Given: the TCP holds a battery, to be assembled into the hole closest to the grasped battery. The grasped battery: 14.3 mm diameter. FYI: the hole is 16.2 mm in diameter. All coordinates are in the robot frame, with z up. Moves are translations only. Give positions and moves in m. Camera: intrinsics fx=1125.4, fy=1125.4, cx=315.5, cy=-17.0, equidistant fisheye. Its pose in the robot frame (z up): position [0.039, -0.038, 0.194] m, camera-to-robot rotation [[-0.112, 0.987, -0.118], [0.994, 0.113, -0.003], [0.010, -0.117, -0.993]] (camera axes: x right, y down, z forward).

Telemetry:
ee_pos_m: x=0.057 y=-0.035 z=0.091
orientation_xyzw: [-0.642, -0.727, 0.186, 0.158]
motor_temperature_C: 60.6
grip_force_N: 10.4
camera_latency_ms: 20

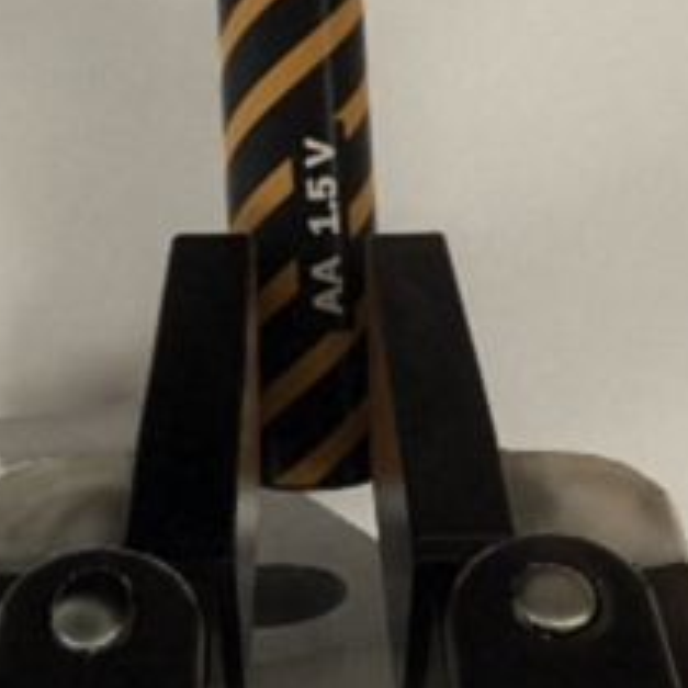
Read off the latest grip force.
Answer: 10.4 N
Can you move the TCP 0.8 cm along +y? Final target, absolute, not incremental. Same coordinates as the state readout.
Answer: x=0.057 y=-0.027 z=0.091
